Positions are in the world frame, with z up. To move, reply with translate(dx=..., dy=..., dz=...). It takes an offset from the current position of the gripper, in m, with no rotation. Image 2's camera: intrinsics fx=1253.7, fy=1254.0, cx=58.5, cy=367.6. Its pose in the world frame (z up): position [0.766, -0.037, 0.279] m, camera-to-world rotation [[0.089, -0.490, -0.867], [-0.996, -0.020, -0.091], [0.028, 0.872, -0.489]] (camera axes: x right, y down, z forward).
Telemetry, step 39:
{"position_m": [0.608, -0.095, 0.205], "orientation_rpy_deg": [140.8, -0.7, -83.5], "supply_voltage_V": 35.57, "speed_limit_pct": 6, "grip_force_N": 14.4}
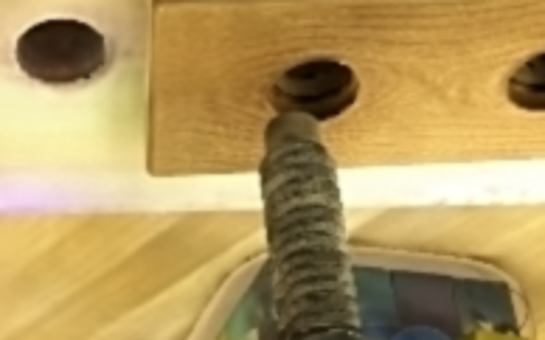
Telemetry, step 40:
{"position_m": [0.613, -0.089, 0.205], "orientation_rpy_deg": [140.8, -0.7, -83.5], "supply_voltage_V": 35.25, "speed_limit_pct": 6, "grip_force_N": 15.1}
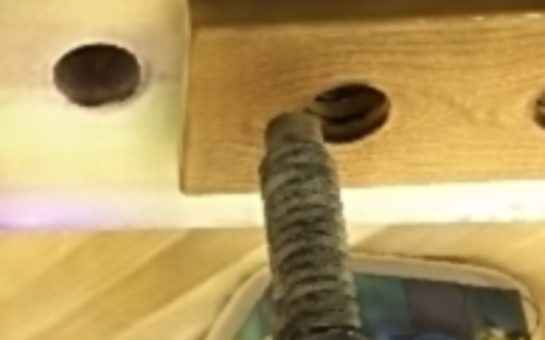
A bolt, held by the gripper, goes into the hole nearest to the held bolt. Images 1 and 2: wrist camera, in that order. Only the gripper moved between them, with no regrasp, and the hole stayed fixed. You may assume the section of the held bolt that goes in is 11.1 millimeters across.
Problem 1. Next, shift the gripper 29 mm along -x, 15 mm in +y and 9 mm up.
translate(dx=-0.029, dy=0.015, dz=0.009)
